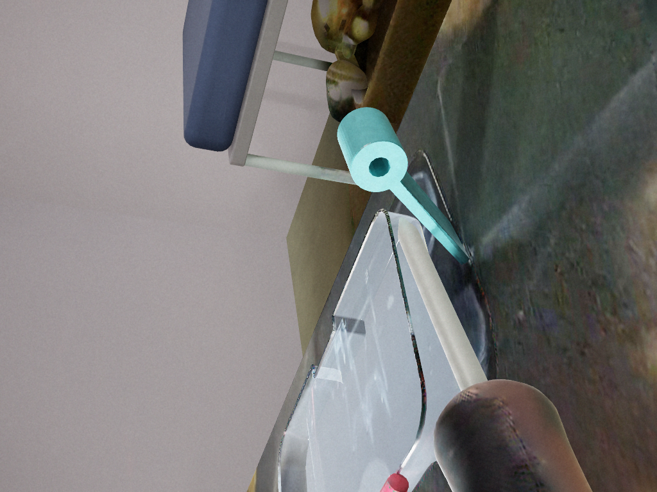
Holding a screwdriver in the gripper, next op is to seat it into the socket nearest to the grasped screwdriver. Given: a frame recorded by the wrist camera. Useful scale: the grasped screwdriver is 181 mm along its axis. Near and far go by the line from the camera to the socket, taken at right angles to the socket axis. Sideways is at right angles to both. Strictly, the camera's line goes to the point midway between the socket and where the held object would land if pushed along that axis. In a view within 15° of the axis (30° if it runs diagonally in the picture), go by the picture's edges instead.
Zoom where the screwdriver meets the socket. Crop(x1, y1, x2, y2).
crop(280, 130, 470, 320)
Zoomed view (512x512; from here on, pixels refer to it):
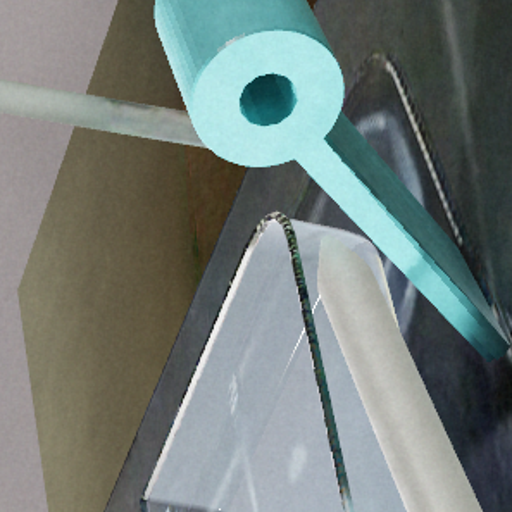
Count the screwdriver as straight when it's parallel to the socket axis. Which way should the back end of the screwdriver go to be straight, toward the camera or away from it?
Away from the camera, by 5°.
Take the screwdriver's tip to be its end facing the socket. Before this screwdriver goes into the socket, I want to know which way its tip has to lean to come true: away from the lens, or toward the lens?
Toward the lens
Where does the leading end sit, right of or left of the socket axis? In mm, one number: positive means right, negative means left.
-0.3
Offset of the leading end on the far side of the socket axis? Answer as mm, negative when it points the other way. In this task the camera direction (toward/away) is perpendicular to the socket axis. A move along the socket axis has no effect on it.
-0.3
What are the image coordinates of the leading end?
(328, 241)
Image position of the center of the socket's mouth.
(268, 100)
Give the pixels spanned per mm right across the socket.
9.1
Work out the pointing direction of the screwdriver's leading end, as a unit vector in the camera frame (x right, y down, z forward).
[-0.12, -0.51, 0.85]
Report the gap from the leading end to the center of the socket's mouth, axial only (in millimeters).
29.2
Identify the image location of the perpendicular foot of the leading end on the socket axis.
(331, 242)
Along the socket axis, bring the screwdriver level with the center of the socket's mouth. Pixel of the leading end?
(265, 99)
